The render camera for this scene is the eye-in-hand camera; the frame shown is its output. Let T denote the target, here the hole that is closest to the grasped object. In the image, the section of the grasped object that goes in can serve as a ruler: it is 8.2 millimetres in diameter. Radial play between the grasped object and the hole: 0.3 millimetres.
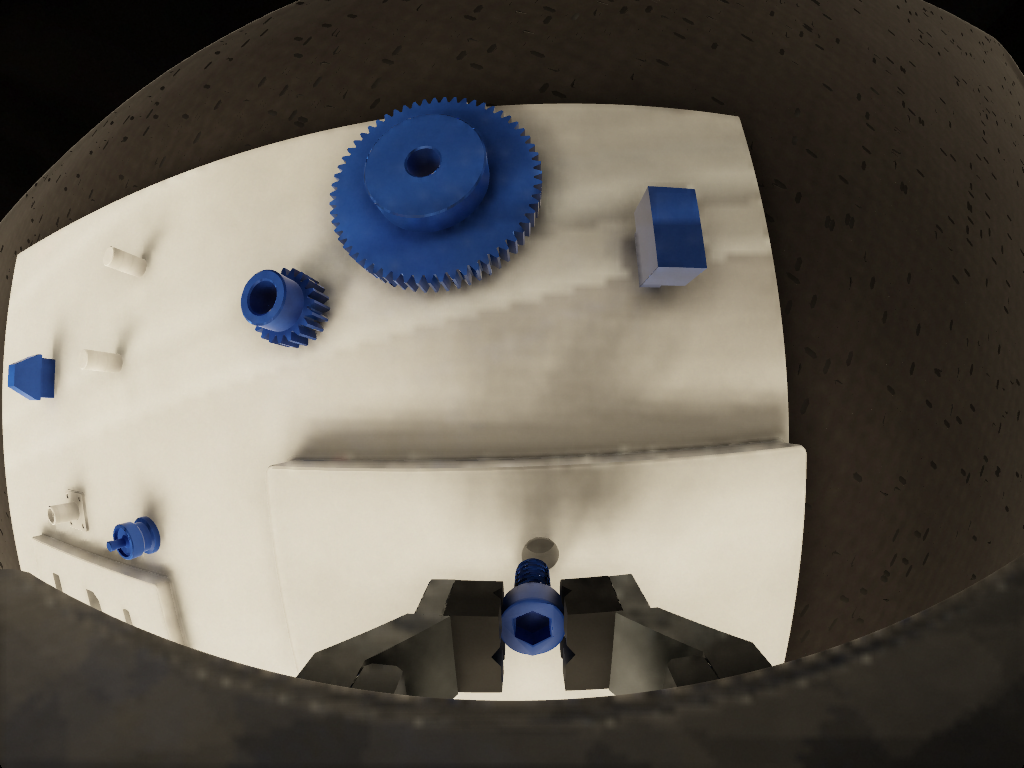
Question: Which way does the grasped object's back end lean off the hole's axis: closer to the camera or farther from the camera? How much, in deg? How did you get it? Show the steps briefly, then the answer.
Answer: Leading end at (532, 572)
20 mm back along its center line: (532, 608)
If it were straight, that would be at (532, 607)
The difference has a component of 1.1 px farther from the camera
At about 4.25 px/mm, that's 1.1 / 4.25 = 0.3 mm
Its back end leans asin(0.3 / 20) = 1° that way, so its leading end points closer to the camera
Final answer: 1° farther
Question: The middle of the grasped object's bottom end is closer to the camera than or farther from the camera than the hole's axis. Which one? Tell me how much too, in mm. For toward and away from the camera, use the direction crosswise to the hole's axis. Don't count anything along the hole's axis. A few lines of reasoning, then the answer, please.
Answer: Leading end at (532, 572), hole at (540, 554)
Gap along the axis ≈ 1.8 mm
Pushed straight in, it lands at (532, 570)
Its miss has a component of 15.2 px farther from the camera
Scale that way ≈ 3.68 px/mm
Offset = 15.2 / 3.68 = 4.1 mm
Final answer: 4.1 mm farther
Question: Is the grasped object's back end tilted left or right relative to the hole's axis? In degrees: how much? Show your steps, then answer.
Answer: Leading end at (532, 572)
20 mm back along its center line: (532, 608)
If it were straight, that would be at (532, 607)
The difference has a component of 0.2 px left
At about 4.95 px/mm, that's 0.2 / 4.95 = 0.0 mm
Its back end leans asin(0.0 / 20) = 0° that way
Final answer: 0°
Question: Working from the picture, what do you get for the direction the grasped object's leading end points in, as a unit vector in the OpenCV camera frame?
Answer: [0.04, 0.04, 1.00]
